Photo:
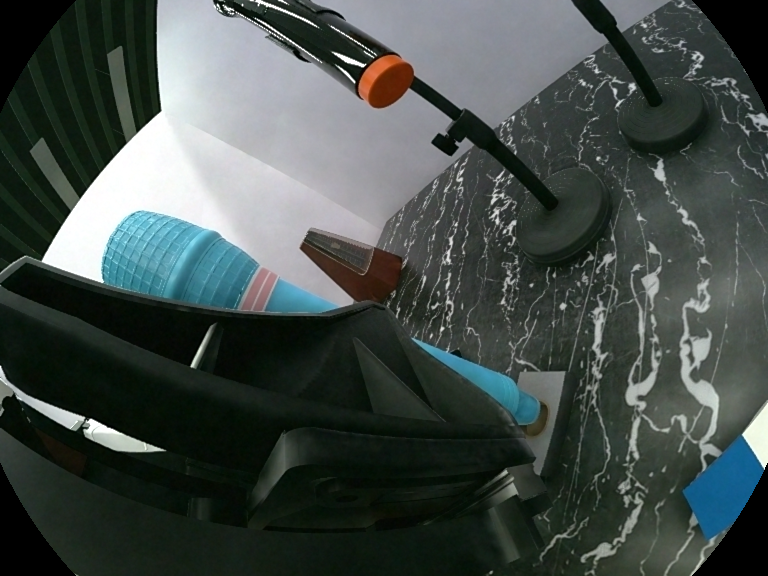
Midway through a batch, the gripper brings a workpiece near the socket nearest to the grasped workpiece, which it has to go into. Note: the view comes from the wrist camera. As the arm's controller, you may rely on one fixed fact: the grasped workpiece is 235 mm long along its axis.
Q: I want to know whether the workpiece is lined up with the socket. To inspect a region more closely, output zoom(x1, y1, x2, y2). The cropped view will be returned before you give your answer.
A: zoom(480, 350, 580, 450)
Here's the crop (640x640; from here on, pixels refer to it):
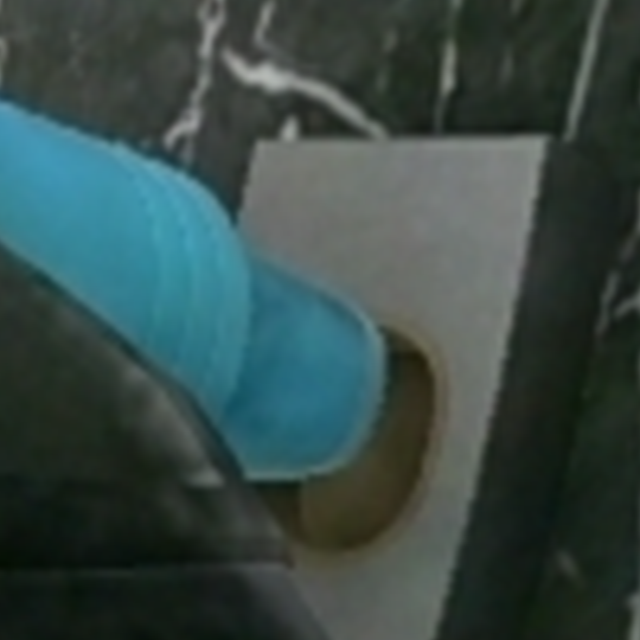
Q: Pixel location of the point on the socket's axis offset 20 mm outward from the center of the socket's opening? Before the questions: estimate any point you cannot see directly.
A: (228, 401)
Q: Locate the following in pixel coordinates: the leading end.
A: (330, 393)
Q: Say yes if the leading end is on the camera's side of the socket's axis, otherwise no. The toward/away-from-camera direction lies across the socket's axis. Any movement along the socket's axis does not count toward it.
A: Yes
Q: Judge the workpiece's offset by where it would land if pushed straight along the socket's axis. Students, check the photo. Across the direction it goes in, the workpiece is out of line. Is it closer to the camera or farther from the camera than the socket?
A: Closer
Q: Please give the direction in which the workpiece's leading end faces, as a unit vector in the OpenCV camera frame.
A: [0.85, 0.41, 0.32]
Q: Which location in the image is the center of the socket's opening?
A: (328, 435)
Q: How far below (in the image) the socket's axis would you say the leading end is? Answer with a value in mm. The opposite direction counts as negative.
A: -4.3
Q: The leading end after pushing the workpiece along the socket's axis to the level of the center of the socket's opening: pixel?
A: (385, 413)
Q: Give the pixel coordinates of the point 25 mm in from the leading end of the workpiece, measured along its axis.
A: (186, 355)
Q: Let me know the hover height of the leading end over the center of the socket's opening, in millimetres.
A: 11.7 mm
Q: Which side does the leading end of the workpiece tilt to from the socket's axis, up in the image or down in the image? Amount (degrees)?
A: Up, 3°
